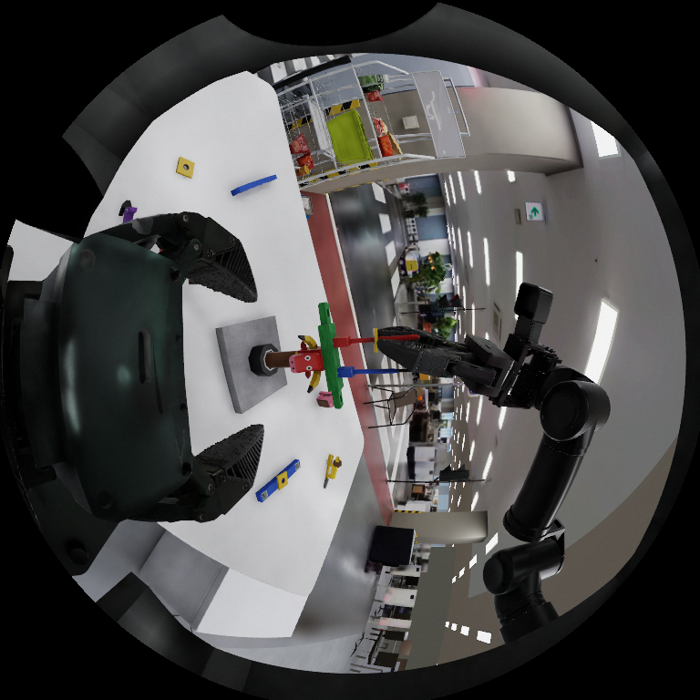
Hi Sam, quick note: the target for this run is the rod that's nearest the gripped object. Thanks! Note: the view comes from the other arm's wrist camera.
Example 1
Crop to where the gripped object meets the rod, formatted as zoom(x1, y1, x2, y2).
zoom(300, 280, 400, 380)
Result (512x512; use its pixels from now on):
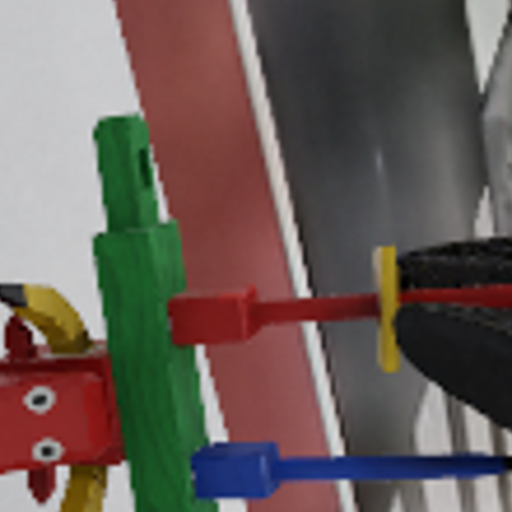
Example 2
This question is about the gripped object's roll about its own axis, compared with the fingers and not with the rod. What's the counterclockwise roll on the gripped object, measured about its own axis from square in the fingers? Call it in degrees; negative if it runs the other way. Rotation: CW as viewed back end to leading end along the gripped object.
-19
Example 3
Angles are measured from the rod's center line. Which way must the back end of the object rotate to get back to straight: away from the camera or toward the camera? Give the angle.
Toward the camera, 18°
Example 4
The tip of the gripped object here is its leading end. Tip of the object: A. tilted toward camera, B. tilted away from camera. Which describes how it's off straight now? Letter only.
A
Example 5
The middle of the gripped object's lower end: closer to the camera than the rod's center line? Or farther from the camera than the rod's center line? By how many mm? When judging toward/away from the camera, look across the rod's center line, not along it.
Can't tell exactly from this view: somewhere between 12.0 mm closer and 2.0 mm farther. A closer look or another angle would help.
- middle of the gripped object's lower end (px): (378, 307)
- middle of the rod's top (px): (252, 314)
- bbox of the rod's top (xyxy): [241, 284, 264, 344]
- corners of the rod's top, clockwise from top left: (241, 294), (257, 284), (264, 332), (248, 344)
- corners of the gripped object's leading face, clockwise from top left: (374, 249), (380, 246), (383, 372), (377, 363)
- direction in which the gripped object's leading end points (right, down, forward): [-1.00, 0.03, 0.04]
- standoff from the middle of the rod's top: 32.0 mm
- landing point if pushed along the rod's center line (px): (250, 315)
